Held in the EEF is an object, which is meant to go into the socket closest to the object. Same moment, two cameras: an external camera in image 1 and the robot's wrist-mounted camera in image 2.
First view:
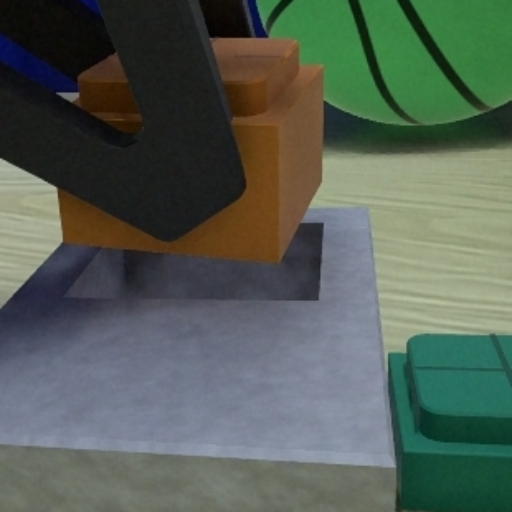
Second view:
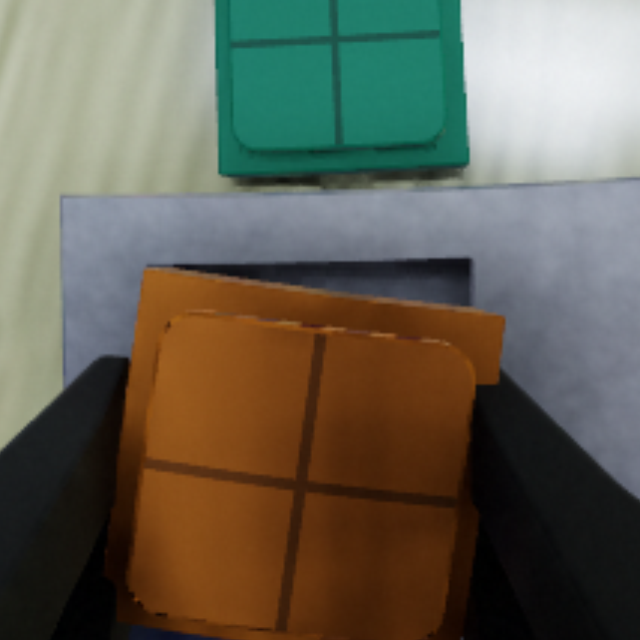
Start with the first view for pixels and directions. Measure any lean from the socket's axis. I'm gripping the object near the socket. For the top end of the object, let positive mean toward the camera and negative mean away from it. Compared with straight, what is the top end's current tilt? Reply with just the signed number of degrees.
6

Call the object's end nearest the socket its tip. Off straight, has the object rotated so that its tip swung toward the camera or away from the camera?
Away from the camera

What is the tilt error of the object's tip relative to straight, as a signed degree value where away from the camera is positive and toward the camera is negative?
+6°

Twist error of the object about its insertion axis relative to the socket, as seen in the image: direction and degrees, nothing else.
clockwise 9°

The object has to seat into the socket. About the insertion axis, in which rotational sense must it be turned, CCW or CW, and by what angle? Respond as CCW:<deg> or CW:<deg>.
CCW:9
